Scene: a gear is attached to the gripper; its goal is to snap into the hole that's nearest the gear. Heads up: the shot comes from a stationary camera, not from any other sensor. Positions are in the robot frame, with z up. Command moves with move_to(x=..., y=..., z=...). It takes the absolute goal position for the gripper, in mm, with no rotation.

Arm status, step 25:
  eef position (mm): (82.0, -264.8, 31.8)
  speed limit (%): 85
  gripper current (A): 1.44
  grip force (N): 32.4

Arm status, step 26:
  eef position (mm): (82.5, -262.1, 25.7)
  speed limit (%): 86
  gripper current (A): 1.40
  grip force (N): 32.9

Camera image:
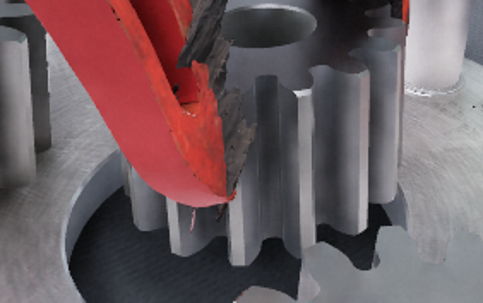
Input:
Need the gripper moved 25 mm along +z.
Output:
move_to(x=82.5, y=-262.1, z=50.7)

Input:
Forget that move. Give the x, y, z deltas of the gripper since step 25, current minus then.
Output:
(0.5, 2.7, -6.1)
